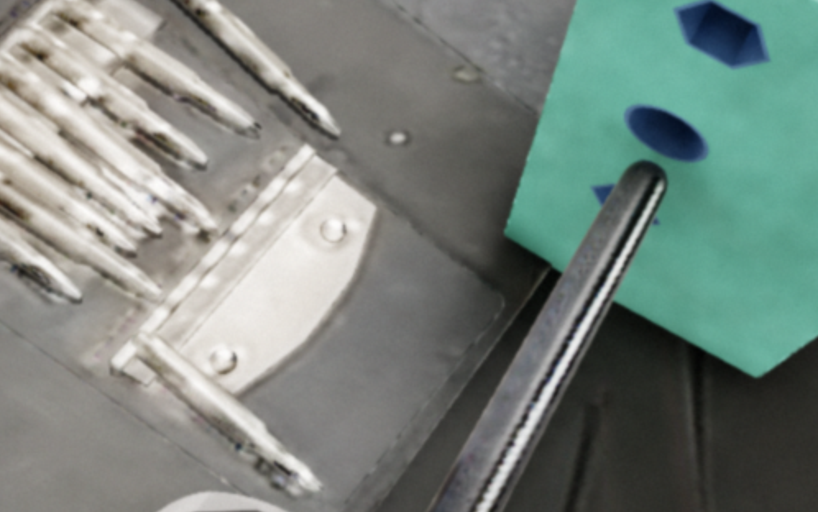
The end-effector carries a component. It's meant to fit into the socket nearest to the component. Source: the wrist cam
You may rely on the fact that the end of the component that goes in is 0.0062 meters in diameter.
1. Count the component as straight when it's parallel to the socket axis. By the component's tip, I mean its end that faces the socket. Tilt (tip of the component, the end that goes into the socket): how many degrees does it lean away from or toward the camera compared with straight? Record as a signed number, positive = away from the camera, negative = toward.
-3.5°
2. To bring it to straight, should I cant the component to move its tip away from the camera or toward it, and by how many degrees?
Tip away from the camera, 3.5°
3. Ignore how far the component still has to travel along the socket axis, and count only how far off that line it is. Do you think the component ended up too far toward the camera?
No
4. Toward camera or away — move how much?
4.1 mm toward the camera.
